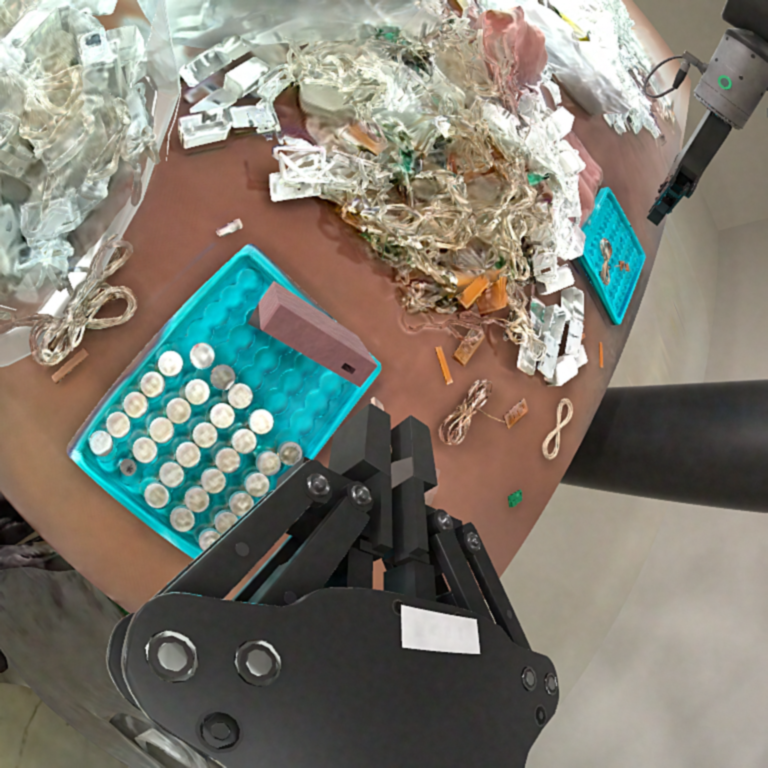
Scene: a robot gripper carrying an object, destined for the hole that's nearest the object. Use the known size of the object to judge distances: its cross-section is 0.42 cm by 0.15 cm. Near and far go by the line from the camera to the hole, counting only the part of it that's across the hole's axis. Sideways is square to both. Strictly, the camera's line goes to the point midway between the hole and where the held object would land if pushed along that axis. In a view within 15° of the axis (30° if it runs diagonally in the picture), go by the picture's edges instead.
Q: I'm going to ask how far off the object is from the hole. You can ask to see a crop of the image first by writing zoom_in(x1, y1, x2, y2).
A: zoom_in(310, 350, 410, 450)
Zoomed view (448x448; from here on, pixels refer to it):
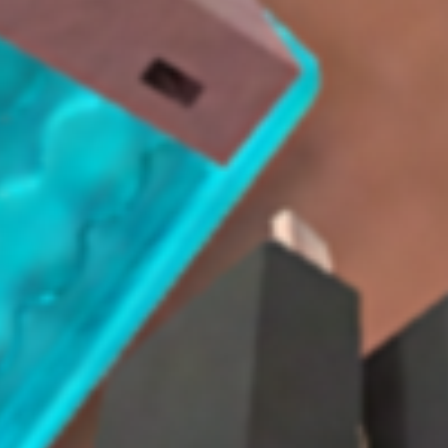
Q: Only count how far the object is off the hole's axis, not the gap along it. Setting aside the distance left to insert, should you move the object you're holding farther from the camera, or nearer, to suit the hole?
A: Nearer
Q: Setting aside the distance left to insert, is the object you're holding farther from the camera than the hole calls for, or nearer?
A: Farther
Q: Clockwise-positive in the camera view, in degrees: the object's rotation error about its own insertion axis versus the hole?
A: 9.9°
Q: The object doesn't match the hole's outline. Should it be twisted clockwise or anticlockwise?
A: anticlockwise
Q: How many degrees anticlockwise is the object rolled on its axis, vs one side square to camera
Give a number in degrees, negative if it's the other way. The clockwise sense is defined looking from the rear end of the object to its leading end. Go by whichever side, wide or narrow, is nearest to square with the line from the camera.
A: +31.0
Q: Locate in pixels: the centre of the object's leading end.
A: (299, 232)
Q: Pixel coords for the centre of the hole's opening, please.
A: (172, 83)
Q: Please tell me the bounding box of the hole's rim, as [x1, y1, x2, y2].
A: [138, 56, 206, 109]
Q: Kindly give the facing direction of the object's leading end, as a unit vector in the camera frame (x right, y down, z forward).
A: [-0.12, -0.53, 0.84]
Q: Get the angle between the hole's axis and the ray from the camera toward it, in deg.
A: 31.0
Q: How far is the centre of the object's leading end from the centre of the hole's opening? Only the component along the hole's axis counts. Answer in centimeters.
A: 2.00 cm
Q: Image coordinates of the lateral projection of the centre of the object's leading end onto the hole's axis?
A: (246, 223)
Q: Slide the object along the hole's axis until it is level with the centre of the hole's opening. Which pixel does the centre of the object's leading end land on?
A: (219, 92)
